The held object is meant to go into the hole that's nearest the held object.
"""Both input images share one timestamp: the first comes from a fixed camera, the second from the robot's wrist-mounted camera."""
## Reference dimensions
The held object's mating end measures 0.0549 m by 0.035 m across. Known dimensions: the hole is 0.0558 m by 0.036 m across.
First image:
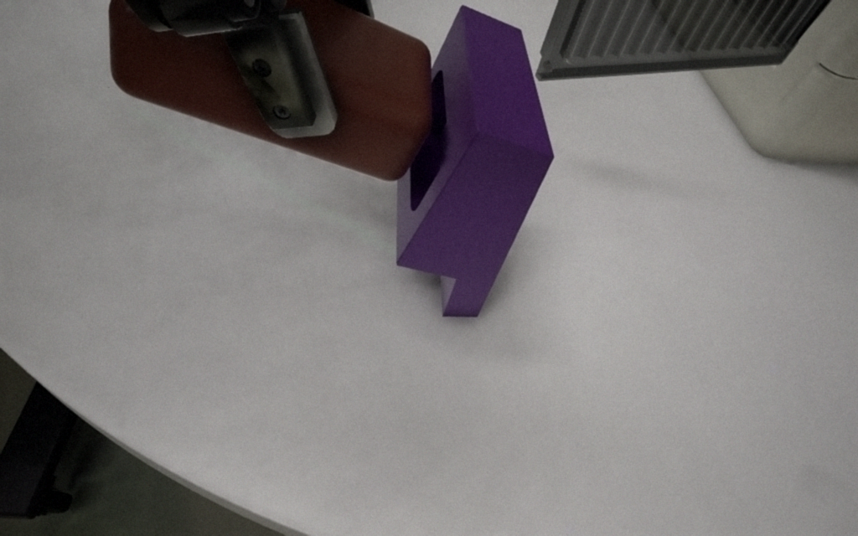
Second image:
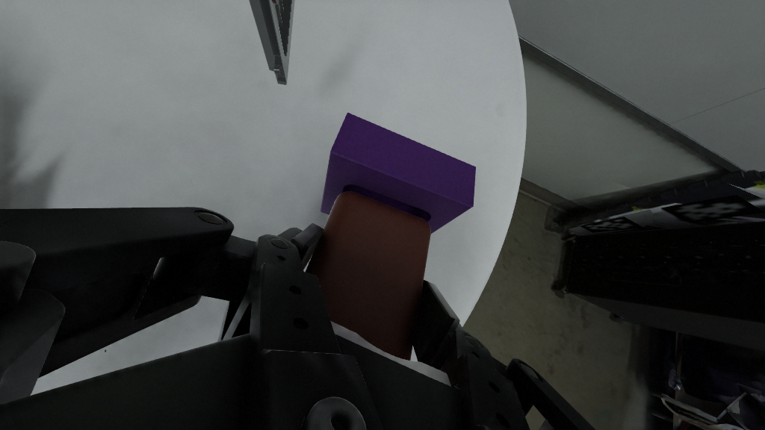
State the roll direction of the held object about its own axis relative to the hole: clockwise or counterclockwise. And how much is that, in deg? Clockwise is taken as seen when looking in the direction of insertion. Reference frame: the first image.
0.1 degrees counterclockwise
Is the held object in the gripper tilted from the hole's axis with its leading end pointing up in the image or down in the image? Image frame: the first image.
down
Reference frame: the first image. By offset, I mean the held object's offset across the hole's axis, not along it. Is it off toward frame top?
Yes
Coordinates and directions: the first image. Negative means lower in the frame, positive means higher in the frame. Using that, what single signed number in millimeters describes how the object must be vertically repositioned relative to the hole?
-7.6 mm
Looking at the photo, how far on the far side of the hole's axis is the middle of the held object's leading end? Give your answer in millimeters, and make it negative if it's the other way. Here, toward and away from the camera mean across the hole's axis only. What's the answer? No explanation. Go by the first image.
-3.5
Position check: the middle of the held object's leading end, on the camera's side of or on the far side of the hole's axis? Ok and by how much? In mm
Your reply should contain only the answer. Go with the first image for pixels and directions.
3.5 mm to the camera's side
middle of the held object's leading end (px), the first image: [419, 116]
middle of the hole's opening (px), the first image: [426, 139]
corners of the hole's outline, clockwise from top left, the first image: [441, 61], [449, 153], [410, 219], [409, 128]
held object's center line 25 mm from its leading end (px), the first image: [357, 92]
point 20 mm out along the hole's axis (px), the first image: [379, 124]
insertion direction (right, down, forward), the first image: [0.92, 0.21, 0.33]
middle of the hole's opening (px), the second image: [382, 211]
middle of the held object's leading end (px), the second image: [382, 214]
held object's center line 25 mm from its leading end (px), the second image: [370, 253]
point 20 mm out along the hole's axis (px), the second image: [375, 239]
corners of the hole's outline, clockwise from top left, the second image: [345, 180], [436, 214], [411, 233], [336, 207]
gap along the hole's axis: 6.6 mm
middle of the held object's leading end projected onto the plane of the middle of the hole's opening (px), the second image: [384, 204]
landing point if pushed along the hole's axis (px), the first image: [434, 121]
